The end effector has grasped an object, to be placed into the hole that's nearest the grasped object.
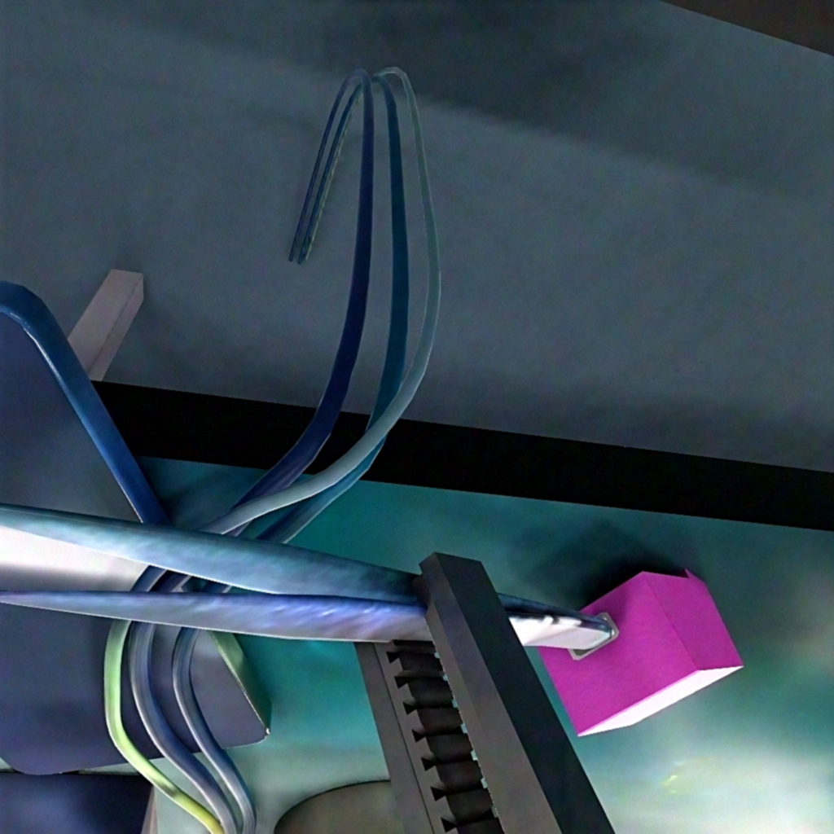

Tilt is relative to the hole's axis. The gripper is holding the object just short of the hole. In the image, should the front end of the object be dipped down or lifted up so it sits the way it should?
up

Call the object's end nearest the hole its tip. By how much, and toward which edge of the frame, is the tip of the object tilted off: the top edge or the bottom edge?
4° toward the bottom edge

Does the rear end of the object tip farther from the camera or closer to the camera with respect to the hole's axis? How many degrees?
Farther, 1°

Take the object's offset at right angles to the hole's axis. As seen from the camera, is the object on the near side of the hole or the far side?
near

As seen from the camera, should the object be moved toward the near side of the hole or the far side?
far

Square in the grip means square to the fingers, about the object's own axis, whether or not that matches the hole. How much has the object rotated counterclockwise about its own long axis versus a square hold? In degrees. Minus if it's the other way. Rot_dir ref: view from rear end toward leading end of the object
2

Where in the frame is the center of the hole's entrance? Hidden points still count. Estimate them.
(590, 636)

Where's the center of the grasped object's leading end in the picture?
(599, 635)

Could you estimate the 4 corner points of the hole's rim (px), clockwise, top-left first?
(566, 637), (603, 613), (615, 635), (576, 658)

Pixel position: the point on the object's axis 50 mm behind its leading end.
(463, 617)

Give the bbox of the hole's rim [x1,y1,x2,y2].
[566, 613, 615, 658]

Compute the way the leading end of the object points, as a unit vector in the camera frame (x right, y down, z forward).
[0.66, 0.28, 0.70]

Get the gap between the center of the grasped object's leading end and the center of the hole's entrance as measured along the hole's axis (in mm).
3.9 mm

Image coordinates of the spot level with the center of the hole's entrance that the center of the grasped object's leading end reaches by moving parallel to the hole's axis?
(607, 635)
